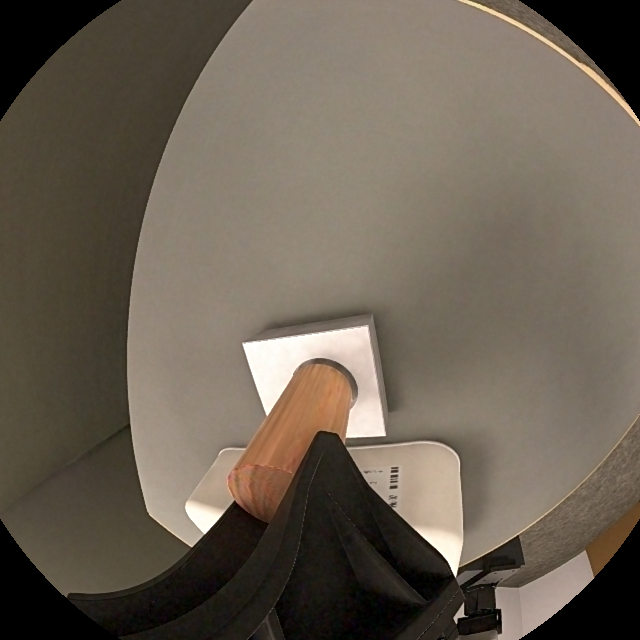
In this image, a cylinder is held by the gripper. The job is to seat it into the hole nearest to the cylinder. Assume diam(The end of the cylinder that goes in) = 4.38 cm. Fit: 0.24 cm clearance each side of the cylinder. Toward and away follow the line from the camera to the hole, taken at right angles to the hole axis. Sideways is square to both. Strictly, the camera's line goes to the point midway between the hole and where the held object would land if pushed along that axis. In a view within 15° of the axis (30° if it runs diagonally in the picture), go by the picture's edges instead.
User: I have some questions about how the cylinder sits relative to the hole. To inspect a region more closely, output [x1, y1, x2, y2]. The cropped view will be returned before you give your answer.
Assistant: [140, 290, 410, 560]
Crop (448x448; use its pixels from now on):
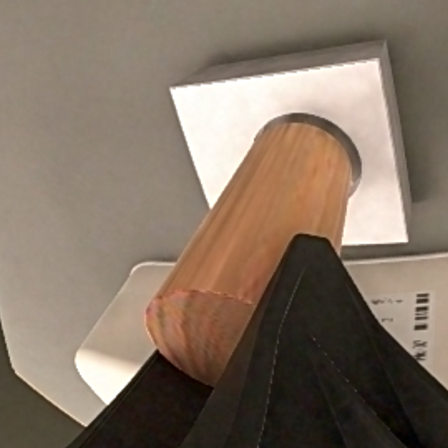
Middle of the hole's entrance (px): (304, 165)
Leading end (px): (298, 170)
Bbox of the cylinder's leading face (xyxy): [248, 122, 351, 213]
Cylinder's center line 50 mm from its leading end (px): (269, 247)
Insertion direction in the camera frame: [0.28, -0.26, 0.93]
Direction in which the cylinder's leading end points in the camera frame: [0.18, -0.24, 0.95]
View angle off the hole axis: 34 degrees
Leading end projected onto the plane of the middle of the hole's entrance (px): (302, 163)
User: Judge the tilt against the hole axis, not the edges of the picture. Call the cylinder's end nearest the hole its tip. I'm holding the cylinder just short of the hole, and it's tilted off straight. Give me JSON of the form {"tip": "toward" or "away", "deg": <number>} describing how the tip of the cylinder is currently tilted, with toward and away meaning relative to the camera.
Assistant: {"tip": "away", "deg": 4}
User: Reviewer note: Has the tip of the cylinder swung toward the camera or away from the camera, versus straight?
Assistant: The tip has swung 4° away from the camera.
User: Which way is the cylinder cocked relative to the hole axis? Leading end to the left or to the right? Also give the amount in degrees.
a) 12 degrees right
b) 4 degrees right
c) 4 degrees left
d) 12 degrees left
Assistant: c
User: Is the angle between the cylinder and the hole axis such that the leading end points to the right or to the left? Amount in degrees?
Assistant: Left, 4 degrees
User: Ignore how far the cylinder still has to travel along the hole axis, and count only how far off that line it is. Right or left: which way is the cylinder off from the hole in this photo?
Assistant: It's off to the left.
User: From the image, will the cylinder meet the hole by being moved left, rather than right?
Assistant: No
